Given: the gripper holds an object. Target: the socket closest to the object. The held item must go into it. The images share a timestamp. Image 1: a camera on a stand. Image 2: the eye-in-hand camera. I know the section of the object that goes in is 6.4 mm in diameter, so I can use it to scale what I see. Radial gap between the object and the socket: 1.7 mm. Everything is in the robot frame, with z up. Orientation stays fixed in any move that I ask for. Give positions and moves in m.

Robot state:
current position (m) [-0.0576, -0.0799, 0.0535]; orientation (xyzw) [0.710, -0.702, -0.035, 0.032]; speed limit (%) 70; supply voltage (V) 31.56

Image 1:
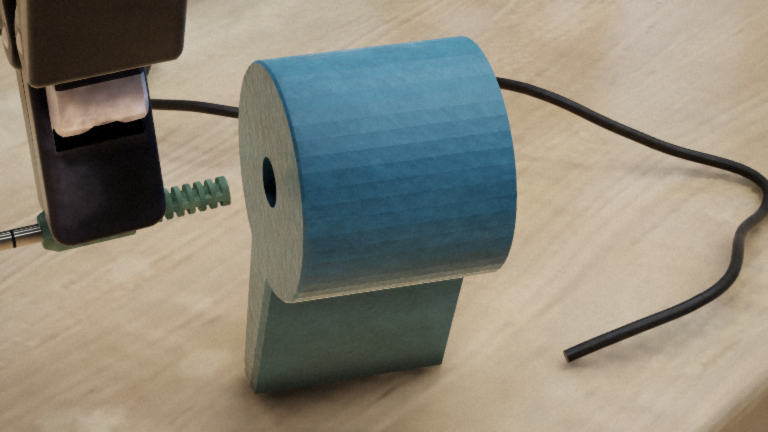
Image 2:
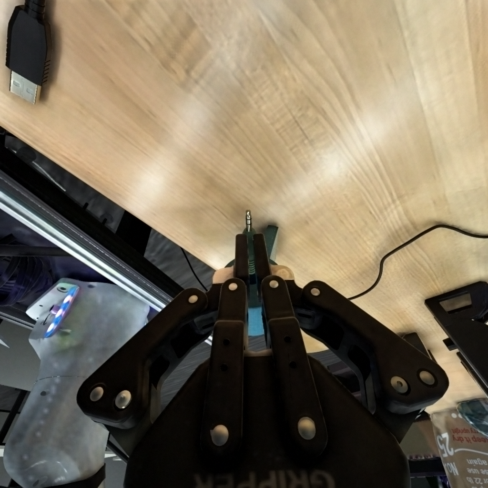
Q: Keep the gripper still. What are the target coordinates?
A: [-0.0576, -0.0799, 0.0535]
